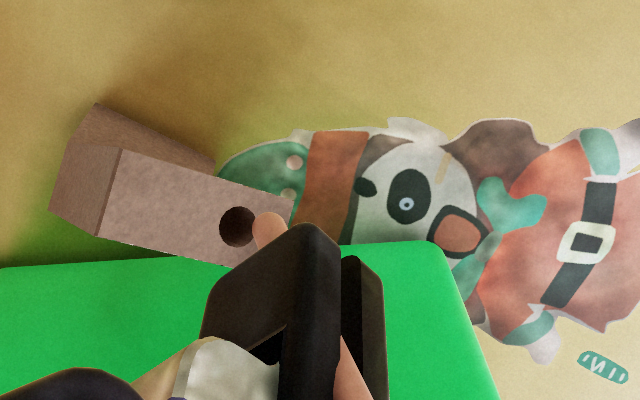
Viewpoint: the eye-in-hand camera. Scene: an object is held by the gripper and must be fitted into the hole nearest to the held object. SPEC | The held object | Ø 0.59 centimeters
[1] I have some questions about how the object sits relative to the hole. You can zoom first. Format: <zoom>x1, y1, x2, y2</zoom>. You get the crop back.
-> <zoom>180, 150, 310, 280</zoom>
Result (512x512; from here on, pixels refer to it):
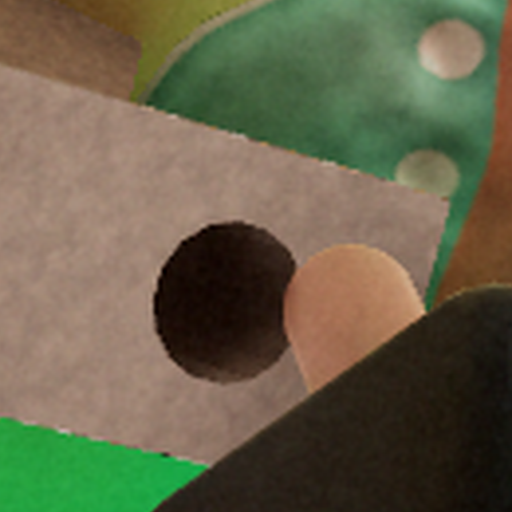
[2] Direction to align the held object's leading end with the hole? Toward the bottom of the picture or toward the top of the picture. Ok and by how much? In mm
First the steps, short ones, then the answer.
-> Leading end at x=341, y=291, hole at x=229, y=303
Gap along the axis ≈ 10.9 mm
Pushed straight in, it lands at x=240, y=264
Its miss has a component of 40.3 px toward the top of the picture
Scale that way ≈ 20.73 px/mm
Offset = 40.3 / 20.73 = 1.9 mm
So: down, 1.9 mm
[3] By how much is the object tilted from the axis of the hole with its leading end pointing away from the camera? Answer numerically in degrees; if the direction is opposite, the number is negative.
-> 10
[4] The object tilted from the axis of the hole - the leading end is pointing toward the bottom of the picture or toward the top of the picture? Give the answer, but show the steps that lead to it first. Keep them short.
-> Leading end at x=341, y=291
10 mm back along its center line: x=384, y=388
If it were straight, that would be at x=448, y=319
The difference has a component of 83.3 px toward the bottom of the picture
At about 23.97 px/mm, that's 83.3 / 23.97 = 3.5 mm
Its rear end leans asin(3.5 / 10) = 20° that way, so its leading end points toward the top of the picture
So: up
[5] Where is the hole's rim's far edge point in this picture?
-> x=300, y=322
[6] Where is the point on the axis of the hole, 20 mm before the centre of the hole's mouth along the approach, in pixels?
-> x=426, y=361
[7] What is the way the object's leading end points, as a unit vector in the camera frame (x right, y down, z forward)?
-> [-0.25, -0.37, 0.89]
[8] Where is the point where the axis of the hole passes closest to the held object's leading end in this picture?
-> x=329, y=332
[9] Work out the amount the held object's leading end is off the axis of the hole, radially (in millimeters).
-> 1.9 mm
